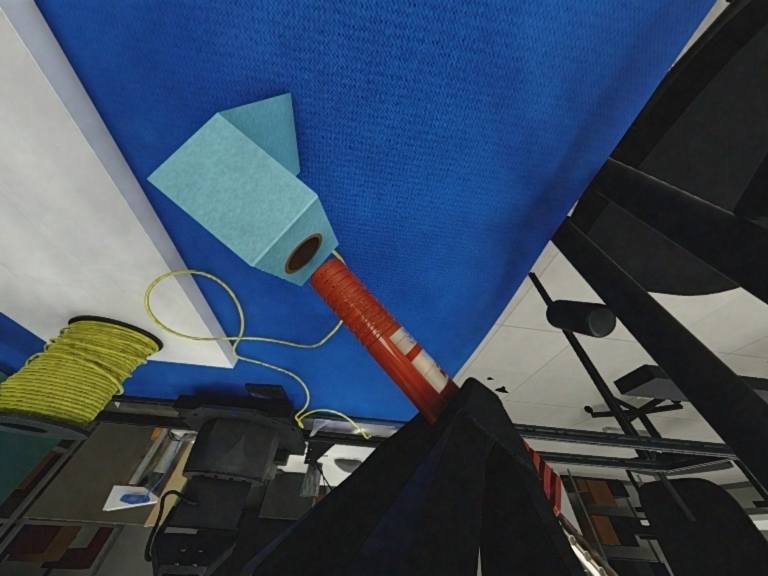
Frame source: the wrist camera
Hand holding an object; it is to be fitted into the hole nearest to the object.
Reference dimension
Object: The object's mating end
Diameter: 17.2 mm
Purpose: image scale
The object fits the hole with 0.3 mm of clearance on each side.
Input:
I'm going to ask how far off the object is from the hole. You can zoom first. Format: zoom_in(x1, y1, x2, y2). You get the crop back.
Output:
zoom_in(270, 200, 460, 390)
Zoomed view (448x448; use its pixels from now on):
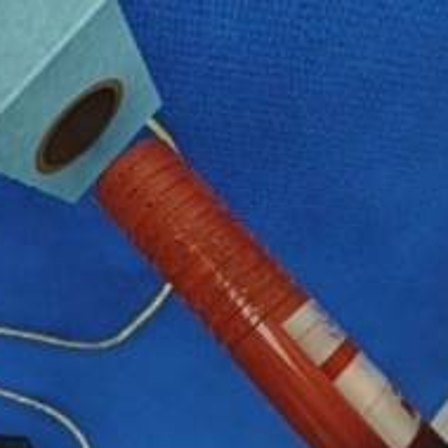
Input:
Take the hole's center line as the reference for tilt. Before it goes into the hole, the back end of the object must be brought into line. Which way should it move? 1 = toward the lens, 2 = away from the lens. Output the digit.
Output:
2
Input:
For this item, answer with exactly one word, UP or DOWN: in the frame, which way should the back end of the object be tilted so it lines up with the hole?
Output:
UP
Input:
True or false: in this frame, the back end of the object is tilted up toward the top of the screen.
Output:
False
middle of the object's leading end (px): [129, 168]
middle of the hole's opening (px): [81, 127]
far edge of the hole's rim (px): [94, 138]
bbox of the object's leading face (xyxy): [90, 134, 166, 201]
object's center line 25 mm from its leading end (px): [220, 270]
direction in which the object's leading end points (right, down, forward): [-0.67, -0.72, 0.18]
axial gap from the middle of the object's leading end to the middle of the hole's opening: 10.8 mm
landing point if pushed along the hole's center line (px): [84, 131]
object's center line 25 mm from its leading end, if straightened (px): [235, 256]
